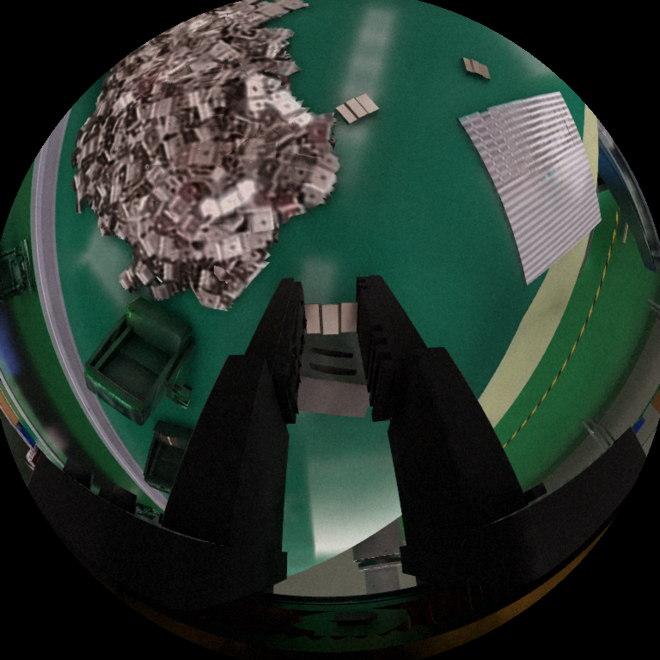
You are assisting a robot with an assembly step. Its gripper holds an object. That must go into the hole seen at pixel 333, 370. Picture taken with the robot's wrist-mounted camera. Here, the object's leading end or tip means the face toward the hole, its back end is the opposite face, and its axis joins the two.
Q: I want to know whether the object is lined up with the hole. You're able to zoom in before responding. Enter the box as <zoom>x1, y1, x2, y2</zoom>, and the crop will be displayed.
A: <zoom>250, 290, 380, 420</zoom>
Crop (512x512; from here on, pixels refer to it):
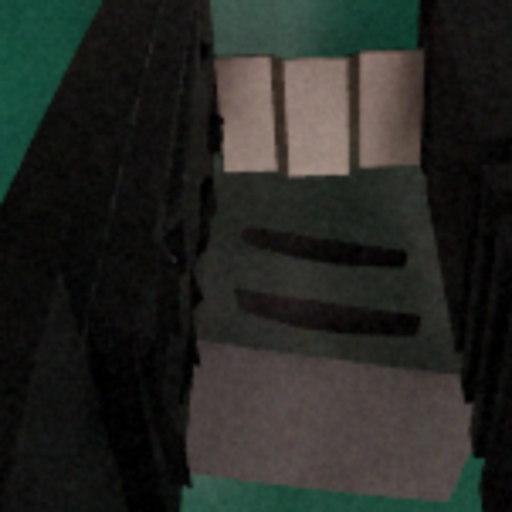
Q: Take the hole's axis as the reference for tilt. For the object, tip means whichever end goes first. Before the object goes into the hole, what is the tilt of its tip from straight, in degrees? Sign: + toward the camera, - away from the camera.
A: -8.2°
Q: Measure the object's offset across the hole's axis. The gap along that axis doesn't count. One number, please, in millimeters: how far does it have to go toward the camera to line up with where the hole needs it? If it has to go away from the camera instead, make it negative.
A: -7 mm
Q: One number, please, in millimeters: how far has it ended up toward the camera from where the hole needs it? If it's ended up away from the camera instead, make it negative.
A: +7 mm
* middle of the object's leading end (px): (327, 164)
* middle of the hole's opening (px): (330, 317)
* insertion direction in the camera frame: [-0.20, 0.87, 0.45]
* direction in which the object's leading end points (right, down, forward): [0.03, 0.83, 0.55]
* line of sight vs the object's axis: 55.9°
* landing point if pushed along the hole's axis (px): (282, 351)
